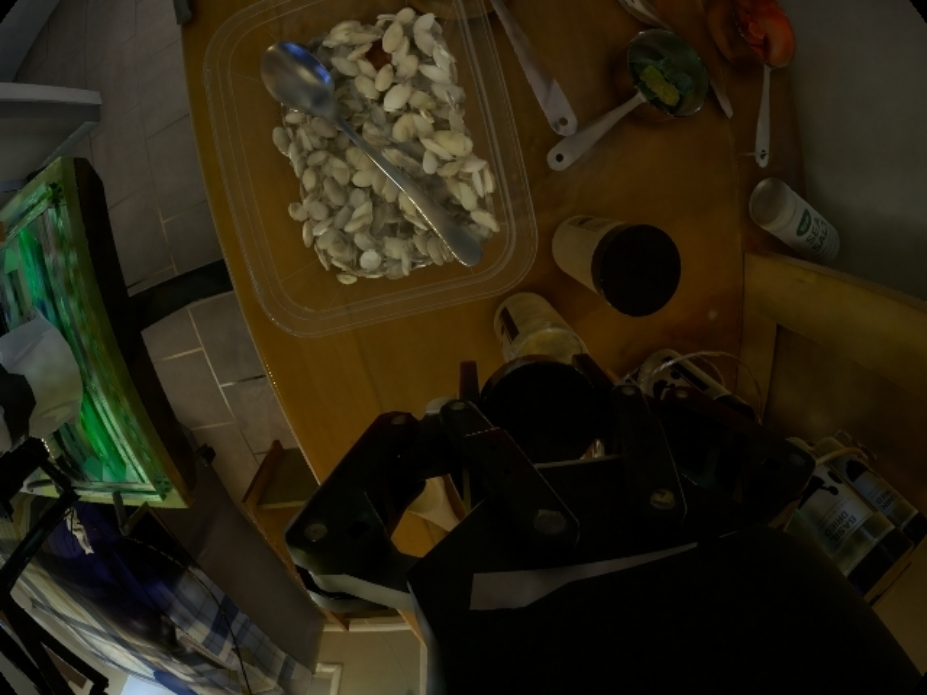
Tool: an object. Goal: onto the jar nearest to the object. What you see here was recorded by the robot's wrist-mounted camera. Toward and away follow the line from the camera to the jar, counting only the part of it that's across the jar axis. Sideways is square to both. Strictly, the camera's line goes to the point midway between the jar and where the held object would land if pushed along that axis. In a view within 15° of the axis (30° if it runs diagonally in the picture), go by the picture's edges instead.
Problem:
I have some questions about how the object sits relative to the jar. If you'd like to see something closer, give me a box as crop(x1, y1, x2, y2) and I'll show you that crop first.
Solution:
crop(350, 260, 640, 550)
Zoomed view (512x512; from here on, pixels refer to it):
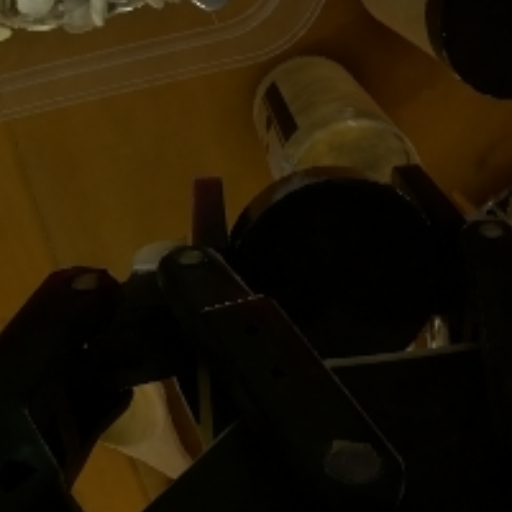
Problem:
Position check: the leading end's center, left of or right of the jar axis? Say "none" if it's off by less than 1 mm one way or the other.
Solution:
Left
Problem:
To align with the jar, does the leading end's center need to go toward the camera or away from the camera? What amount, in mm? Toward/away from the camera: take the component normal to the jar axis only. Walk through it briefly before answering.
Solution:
Leading end at [325, 266], jar at [365, 207]
Gap along the axis ≈ 39.7 mm
Pushed straight on, it lands at [293, 188]
Its miss has a component of 50.1 px toward the camera
Scale that way ≈ 3.23 px/mm
Offset = 50.1 / 3.23 = 15.5 mm
Answer: Away, 15.5 mm
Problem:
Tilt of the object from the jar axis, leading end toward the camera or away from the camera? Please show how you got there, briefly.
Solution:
Leading end at [325, 266]
10 mm back along its center line: [336, 283]
If it were straight, that would be at [335, 291]
The difference has a component of 6.7 px toward the camera
At about 3.98 px/mm, that's 6.7 / 3.98 = 1.7 mm
Its back end leans asin(1.7 / 10) = 10° that way, so its leading end points away from the camera
Answer: Away
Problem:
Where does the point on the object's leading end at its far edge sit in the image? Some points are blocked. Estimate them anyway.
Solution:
[367, 343]
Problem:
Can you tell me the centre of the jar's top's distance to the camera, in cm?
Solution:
19.1 cm
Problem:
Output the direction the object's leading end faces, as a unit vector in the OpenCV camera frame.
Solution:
[-0.05, -0.19, 0.98]
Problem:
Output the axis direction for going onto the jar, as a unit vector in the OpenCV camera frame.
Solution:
[-0.05, -0.37, 0.93]
